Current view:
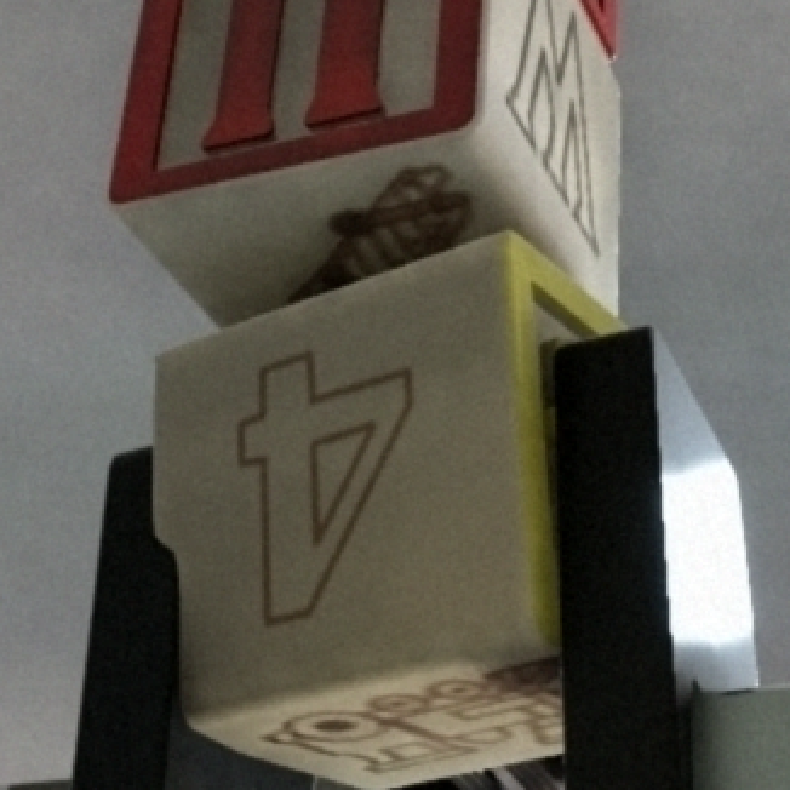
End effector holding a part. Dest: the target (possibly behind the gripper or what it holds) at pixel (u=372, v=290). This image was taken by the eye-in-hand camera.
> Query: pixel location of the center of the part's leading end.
(424,355)

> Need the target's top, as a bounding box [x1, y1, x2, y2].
[98, 129, 618, 417]

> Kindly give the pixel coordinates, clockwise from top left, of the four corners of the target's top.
(98,211), (478,129), (618,362), (288,417)

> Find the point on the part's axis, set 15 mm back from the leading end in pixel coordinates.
(436,540)

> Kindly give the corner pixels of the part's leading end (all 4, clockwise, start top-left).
(150,343), (505,218), (680,367), (363,461)

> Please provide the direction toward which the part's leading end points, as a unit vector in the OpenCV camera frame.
[-0.07, -0.92, 0.39]

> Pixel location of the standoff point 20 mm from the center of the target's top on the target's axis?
(350,520)

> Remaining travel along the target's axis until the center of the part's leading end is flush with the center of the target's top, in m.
0.0053 m

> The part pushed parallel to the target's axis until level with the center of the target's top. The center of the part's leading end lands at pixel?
(429,298)

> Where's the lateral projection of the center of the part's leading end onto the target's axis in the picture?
(366,348)

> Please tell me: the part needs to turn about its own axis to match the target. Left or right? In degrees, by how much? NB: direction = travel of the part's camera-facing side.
9° right

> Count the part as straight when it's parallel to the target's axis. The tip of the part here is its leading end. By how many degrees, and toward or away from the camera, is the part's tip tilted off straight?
6 degrees, toward the camera.

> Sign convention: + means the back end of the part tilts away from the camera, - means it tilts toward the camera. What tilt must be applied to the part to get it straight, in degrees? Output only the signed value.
-6

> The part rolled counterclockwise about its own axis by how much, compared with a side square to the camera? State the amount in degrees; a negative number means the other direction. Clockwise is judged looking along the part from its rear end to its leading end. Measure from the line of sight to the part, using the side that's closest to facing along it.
30

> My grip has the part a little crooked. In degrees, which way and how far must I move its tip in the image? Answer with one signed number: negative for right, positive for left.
-7°

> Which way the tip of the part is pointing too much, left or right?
It points too much to the left.

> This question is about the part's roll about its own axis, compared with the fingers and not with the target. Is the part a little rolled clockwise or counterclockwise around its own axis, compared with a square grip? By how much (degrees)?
8° counterclockwise
